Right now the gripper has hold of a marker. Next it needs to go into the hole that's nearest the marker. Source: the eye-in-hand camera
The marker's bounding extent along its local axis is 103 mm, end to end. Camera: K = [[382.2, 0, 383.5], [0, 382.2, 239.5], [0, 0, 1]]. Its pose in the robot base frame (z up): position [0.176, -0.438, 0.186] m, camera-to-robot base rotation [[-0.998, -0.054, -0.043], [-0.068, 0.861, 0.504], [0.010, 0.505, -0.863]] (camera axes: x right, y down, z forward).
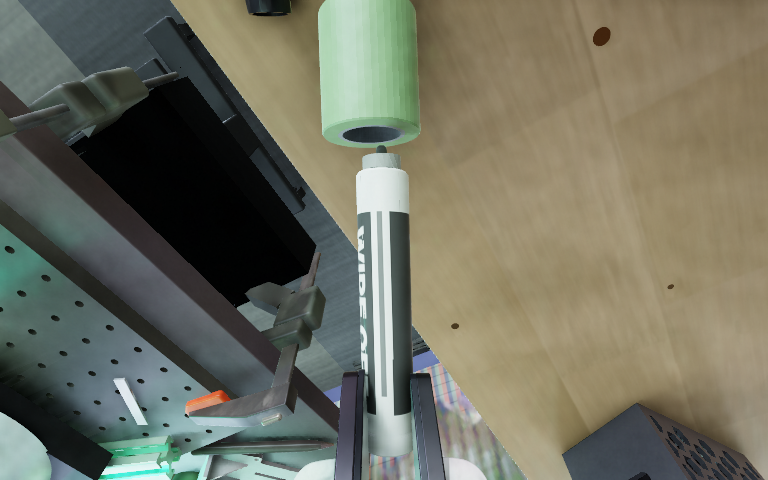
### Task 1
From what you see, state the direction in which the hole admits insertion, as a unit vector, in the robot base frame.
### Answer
[0.09, -0.85, -0.52]
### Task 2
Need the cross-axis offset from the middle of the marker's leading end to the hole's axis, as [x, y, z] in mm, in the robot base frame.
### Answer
[3.0, 2.4, -3.4]
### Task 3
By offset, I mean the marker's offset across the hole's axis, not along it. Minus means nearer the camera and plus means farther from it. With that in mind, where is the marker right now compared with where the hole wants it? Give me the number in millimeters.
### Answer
-4.0 mm
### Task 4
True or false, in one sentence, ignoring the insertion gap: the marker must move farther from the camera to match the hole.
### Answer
True, it must move farther from the camera.
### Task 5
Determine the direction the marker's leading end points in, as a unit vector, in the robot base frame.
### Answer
[0.08, -0.85, -0.53]
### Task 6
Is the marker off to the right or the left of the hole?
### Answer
It's off to the right.
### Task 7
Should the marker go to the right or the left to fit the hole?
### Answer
It should go to the left.
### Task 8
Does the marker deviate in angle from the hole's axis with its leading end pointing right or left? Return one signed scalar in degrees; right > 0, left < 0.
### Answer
1
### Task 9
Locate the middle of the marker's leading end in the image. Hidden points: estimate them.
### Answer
(381, 145)
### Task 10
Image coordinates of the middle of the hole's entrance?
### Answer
(371, 135)
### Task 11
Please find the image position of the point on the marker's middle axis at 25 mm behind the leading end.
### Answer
(383, 218)
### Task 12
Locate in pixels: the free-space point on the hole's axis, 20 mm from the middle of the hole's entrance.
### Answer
(373, 191)
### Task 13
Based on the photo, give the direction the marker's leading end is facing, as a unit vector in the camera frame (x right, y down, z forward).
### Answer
[-0.02, -1.00, 0.03]
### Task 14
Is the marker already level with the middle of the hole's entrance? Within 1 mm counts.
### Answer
no
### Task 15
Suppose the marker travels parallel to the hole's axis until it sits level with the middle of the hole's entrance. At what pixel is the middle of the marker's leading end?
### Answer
(380, 131)
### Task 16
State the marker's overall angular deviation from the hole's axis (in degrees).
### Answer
1
